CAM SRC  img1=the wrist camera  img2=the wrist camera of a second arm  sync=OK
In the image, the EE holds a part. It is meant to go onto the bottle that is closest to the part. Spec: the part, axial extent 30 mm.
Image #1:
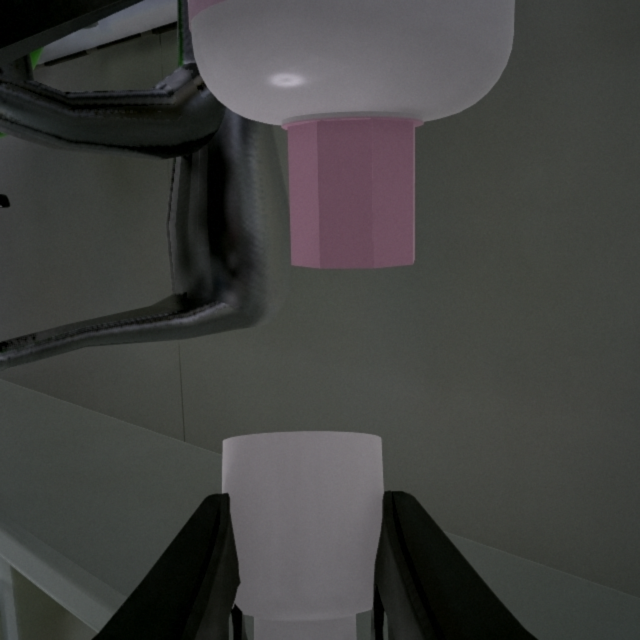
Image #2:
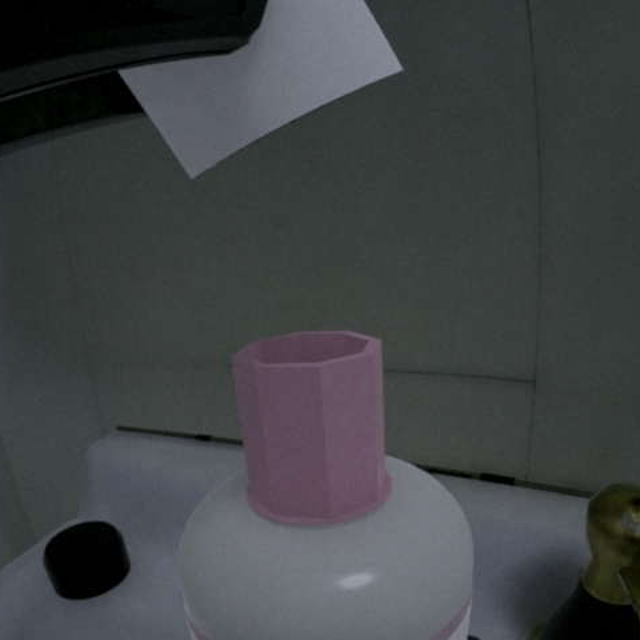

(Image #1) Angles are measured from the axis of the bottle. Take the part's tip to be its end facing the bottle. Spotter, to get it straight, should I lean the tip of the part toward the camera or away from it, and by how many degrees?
Toward the camera, 26°

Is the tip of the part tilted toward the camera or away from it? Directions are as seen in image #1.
away

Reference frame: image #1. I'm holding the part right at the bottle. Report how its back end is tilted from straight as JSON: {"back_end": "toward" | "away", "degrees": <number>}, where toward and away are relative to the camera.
{"back_end": "toward", "degrees": 26}

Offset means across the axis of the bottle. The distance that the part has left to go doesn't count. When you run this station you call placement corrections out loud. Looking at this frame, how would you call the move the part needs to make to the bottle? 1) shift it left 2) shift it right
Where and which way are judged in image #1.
2

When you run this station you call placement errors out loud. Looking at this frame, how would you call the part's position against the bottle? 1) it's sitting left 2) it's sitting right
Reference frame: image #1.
1

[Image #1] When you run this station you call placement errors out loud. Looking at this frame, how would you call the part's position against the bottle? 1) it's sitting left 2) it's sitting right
1

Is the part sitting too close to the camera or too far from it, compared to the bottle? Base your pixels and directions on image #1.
Too close
